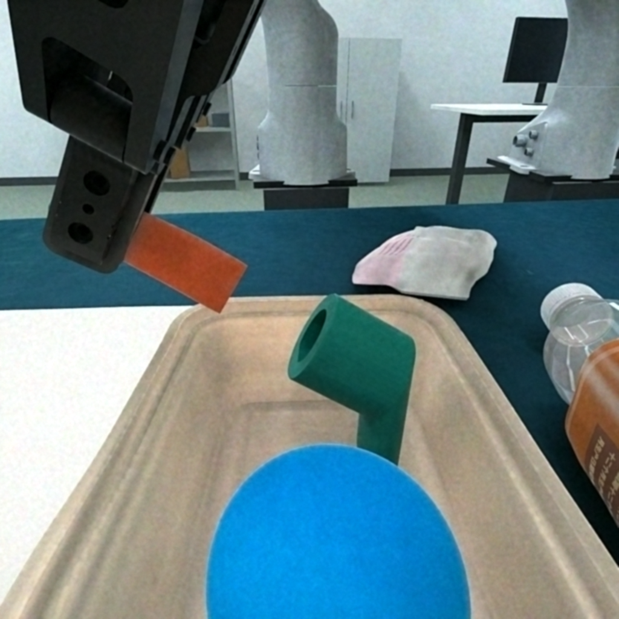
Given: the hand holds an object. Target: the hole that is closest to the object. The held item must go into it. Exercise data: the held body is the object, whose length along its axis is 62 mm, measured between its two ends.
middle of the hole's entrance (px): [310, 335]
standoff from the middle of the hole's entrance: 31.0 mm
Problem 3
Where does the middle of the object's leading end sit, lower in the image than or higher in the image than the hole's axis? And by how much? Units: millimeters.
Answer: higher, 1.4 mm
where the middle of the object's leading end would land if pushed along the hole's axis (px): [312, 331]
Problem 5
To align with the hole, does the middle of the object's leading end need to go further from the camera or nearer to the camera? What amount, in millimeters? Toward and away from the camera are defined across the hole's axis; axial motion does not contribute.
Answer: nearer, 1.0 mm
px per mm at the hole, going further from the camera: 0.7
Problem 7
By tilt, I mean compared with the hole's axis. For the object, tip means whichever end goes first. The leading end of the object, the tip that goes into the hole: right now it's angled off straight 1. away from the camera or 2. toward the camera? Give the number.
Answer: 2
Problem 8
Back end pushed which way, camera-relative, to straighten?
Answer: Toward the camera.
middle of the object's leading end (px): [234, 290]
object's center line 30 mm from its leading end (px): [153, 247]
